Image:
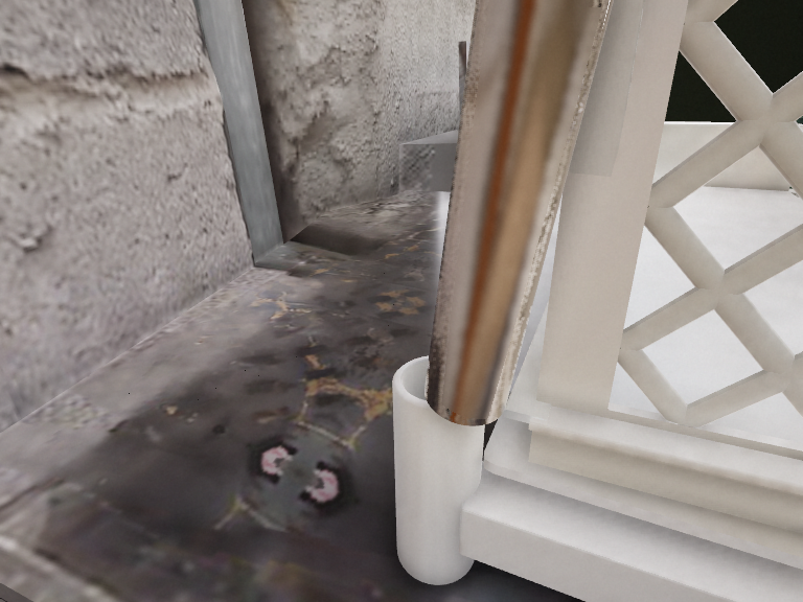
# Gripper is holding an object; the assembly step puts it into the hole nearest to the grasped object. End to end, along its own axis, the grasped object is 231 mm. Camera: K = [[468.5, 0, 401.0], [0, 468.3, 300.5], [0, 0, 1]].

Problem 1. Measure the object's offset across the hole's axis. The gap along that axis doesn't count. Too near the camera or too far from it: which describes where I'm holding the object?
Too near the camera.
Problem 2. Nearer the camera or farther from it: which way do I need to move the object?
Farther from it.
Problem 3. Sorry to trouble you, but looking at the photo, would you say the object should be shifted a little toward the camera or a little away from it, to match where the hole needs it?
away
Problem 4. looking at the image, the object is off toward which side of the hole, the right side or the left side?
the right side
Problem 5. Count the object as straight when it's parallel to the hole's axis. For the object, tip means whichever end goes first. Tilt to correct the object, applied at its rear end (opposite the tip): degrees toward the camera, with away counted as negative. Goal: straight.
-8°
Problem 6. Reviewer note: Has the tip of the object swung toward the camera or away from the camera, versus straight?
The tip has swung 8° away from the camera.
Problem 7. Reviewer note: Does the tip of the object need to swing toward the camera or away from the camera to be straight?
The tip needs to swing 8° toward the camera.
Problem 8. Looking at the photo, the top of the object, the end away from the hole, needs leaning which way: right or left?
left
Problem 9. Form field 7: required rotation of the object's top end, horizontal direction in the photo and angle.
Left, 6°
